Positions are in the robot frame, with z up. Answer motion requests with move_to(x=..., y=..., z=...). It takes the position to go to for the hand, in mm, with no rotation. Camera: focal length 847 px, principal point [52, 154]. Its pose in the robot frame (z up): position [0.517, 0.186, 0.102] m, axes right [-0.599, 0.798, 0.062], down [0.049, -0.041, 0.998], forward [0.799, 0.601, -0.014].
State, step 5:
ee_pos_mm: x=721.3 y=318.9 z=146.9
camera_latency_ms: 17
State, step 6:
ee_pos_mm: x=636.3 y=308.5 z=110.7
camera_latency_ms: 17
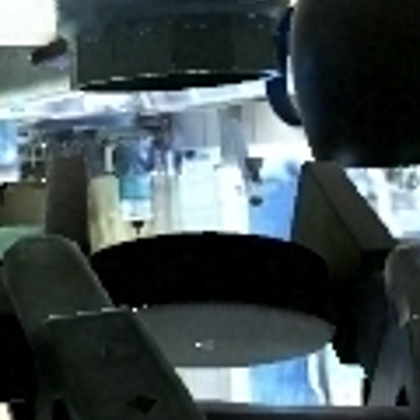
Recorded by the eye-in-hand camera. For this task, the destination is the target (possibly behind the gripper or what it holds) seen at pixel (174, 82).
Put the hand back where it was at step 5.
move_to(x=721.3, y=318.9, z=146.9)

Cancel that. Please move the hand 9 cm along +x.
move_to(x=726.3, y=308.5, z=110.7)
